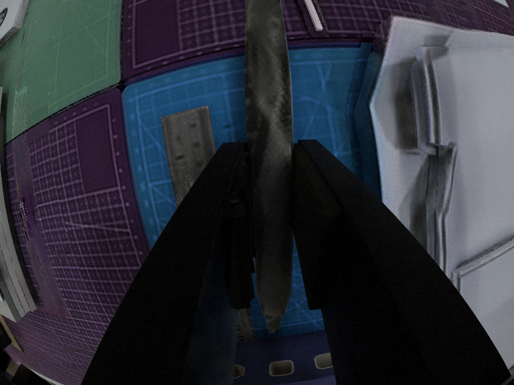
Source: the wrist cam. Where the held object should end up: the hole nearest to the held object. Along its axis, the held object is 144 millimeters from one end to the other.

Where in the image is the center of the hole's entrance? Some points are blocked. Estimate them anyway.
(281, 368)
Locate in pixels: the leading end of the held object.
(274, 333)
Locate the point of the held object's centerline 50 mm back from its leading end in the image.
(272, 245)
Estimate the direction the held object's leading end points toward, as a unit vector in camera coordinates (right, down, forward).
[0.05, 0.96, 0.29]
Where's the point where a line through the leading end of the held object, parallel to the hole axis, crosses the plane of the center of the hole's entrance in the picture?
(281, 370)
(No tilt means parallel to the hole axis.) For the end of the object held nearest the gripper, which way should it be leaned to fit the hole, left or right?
left
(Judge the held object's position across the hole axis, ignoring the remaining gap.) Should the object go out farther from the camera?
Yes
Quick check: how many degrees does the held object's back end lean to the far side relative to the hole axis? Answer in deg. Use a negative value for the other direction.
-9
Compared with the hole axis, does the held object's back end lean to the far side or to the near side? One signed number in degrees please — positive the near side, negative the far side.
9
